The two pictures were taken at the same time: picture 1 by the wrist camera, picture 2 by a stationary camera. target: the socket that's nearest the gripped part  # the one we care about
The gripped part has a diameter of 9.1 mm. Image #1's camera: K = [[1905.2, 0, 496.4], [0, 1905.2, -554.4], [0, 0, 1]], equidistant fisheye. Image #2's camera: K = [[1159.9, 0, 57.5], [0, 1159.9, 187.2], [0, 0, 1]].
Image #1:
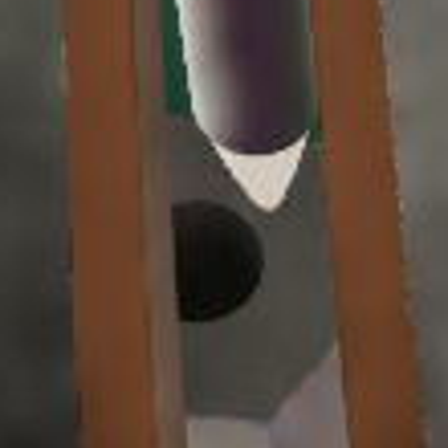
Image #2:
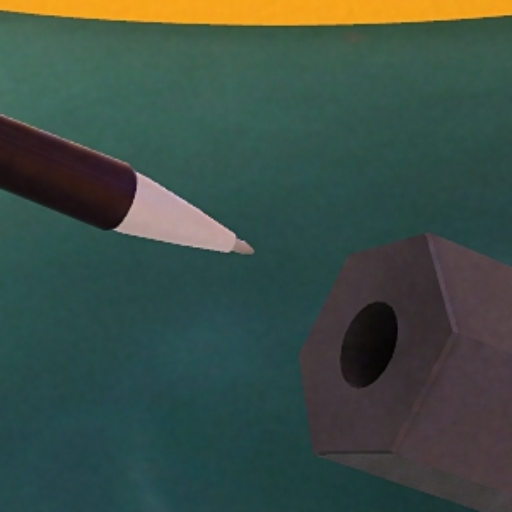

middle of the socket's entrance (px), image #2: (368, 344)
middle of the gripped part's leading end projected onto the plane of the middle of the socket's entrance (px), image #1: (277, 286)

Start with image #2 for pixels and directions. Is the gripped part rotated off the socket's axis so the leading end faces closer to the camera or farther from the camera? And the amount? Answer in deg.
1° farther
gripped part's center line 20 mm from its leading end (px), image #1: (256, 105)
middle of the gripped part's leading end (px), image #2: (252, 251)
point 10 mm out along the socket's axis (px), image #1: (187, 219)
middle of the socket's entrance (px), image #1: (196, 261)
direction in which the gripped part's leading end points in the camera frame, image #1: [-0.05, 0.71, 0.70]

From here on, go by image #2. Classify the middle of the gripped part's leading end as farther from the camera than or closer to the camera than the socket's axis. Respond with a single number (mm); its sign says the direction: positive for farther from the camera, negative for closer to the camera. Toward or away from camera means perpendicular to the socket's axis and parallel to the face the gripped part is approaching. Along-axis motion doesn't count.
4.8
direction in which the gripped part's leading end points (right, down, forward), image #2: [0.89, 0.35, 0.29]
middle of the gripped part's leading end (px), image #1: (269, 209)
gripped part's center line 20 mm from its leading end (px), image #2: (121, 199)
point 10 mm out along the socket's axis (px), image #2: (305, 320)
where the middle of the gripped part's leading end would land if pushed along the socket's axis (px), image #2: (365, 296)

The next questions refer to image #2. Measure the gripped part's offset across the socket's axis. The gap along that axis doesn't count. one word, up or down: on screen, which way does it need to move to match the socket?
down

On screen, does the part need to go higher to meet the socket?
No

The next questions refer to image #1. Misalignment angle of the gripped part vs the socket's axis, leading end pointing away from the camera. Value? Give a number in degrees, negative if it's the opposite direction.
0
